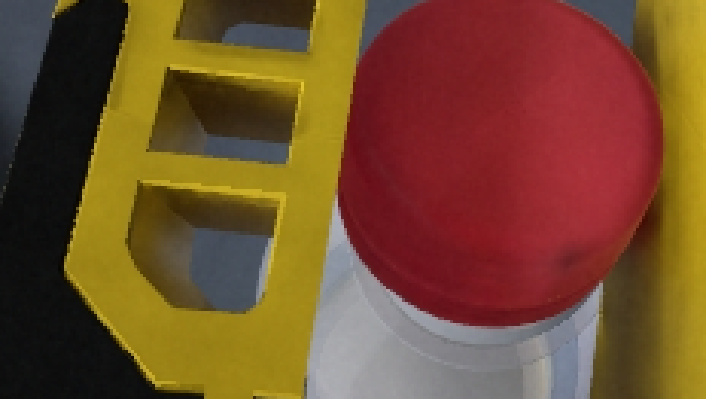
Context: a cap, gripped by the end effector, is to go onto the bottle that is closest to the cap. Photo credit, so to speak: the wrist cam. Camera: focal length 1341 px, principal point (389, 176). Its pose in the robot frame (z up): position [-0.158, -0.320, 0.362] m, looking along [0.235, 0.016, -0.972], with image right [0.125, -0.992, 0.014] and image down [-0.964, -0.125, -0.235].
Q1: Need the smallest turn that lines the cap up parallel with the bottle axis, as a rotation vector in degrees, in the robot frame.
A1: [-3, -15, 0]
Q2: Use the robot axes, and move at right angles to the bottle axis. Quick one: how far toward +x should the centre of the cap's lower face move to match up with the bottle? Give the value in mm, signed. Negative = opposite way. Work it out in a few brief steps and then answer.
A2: Move to the right ≈ 1.7 mm, along [0.13, -0.99, 0.00]
Move toward the bottom of the picture ≈ 0.4 mm, along [-0.99, -0.13, 0.00]
x: 1.7 × 0.13 + 0.4 × -0.99 = -0.2 mm
Final answer: -0.2
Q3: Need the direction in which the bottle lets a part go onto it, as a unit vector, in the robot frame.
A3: [0.00, 0.00, -1.00]
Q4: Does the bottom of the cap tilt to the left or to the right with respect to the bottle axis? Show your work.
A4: Bottom at (483, 191)
10 mm back along its center line: (499, 144)
If it were straight, that would be at (491, 168)
The difference has a component of 8.5 px to the right
At about 10.12 px/mm, that's 8.5 / 10.12 = 0.8 mm
Its upper end leans asin(0.8 / 10) = 5° that way, so its bottom points to the left
Final answer: Left
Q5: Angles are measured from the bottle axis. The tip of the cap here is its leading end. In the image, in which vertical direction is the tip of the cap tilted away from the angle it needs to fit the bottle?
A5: Down
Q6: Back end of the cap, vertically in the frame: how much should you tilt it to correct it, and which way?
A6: 15°, down
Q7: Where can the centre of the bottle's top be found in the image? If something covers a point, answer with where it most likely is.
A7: (494, 207)
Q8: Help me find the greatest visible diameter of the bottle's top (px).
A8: 258 px
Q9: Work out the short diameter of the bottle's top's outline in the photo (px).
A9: 248 px
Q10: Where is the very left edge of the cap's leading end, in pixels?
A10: (335, 185)
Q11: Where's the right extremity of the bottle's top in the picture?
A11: (623, 207)
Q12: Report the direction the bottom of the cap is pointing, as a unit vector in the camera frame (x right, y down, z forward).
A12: [-0.10, 0.48, 0.87]
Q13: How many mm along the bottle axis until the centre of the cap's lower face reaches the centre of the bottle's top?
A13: Hard to tell from nearly end-on: roughly 0 to 12 mm. A side view would help.
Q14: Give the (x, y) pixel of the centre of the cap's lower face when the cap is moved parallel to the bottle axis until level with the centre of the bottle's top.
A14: (478, 203)
